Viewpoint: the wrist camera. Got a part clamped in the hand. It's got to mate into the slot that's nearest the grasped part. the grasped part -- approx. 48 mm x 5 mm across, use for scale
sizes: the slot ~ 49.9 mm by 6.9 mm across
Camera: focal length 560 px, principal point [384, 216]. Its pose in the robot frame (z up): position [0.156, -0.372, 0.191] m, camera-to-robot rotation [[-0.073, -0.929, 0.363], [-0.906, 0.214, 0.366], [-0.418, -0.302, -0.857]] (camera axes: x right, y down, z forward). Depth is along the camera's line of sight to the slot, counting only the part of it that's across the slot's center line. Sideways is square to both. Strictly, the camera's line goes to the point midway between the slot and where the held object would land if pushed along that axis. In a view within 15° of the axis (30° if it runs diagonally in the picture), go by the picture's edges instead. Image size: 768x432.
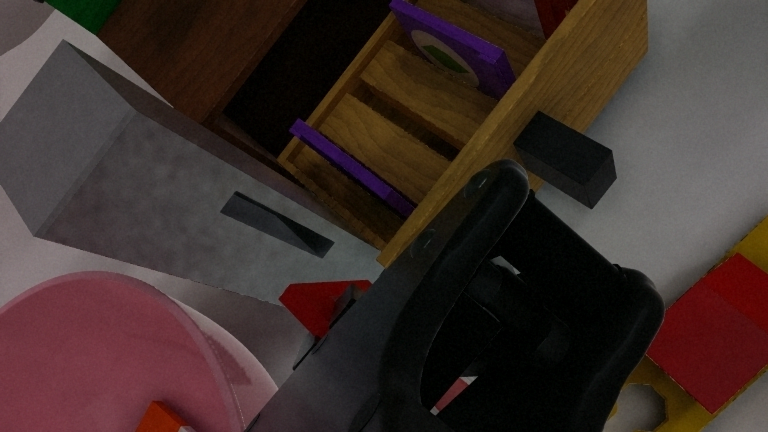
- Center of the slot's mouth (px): [284, 229]
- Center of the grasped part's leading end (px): [328, 287]
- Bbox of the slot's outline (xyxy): [219, 190, 335, 259]
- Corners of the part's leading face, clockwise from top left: [289, 282], [367, 279], [357, 291], [277, 299]
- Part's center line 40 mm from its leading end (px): [439, 395]
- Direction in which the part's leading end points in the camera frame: [-0.71, -0.62, 0.32]
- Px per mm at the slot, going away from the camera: 2.1
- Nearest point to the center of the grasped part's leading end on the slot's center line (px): [333, 275]
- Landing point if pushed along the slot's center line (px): [281, 241]
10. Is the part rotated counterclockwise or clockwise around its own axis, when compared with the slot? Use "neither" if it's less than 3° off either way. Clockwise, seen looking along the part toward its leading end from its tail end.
Counterclockwise
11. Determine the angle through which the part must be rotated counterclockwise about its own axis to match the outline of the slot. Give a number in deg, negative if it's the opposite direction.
-7
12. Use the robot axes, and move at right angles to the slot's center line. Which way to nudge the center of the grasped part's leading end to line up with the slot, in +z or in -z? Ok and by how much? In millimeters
+z, 2.1 mm
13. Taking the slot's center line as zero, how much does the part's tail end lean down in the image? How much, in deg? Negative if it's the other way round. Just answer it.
0
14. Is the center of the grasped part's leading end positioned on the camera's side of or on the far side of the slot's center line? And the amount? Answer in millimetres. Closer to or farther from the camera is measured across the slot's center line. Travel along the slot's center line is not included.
Far side, 2.7 mm
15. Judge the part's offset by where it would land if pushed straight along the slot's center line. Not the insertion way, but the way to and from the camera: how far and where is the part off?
2.7 mm too far from the camera
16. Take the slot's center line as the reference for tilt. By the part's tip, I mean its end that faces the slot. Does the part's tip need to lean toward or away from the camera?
It needs to lean away from the camera.
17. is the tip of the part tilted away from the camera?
no
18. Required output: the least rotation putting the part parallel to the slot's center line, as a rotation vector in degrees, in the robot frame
[-8, 9, 3]
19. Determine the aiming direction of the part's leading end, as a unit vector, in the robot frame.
[0.75, 0.63, 0.21]
